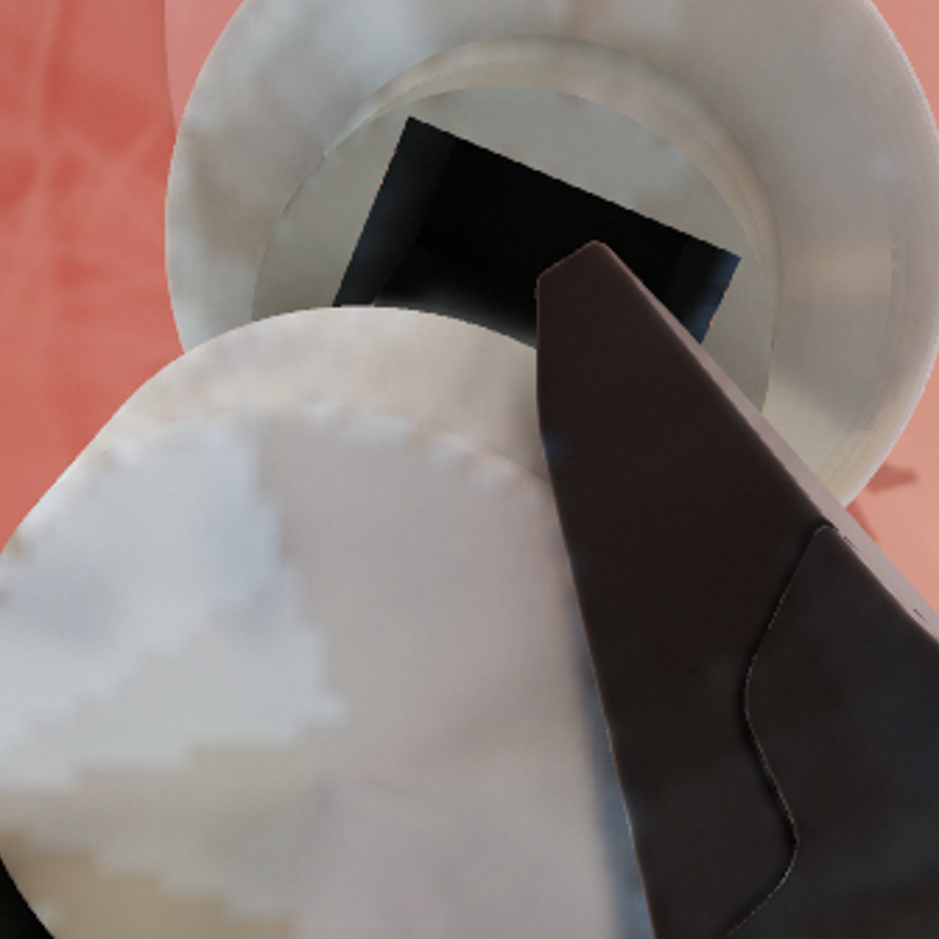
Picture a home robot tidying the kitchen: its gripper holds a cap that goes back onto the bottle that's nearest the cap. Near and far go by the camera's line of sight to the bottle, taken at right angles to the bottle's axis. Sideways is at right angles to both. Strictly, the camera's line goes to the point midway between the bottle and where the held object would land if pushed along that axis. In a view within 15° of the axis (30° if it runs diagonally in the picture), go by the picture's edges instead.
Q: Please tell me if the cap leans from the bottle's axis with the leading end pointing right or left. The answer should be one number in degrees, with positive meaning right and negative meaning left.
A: 0.2
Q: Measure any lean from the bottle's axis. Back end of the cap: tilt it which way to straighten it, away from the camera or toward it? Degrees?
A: Toward the camera, 5.7°
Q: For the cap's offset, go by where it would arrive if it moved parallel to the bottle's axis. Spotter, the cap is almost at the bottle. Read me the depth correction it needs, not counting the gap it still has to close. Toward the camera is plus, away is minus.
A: +15.1 mm
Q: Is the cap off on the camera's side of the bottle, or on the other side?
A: the other side
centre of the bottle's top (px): [504, 345]
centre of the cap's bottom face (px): [384, 637]
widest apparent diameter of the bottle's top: 527 px
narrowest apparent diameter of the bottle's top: 496 px
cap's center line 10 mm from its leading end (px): [345, 727]
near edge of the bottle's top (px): [607, 106]
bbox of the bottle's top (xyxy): [252, 88, 768, 588]
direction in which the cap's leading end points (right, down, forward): [0.24, -0.31, 0.92]
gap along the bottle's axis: 11.8 mm
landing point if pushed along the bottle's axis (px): [416, 563]
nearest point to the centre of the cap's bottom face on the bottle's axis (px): [479, 400]
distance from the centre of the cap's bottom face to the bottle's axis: 15.1 mm
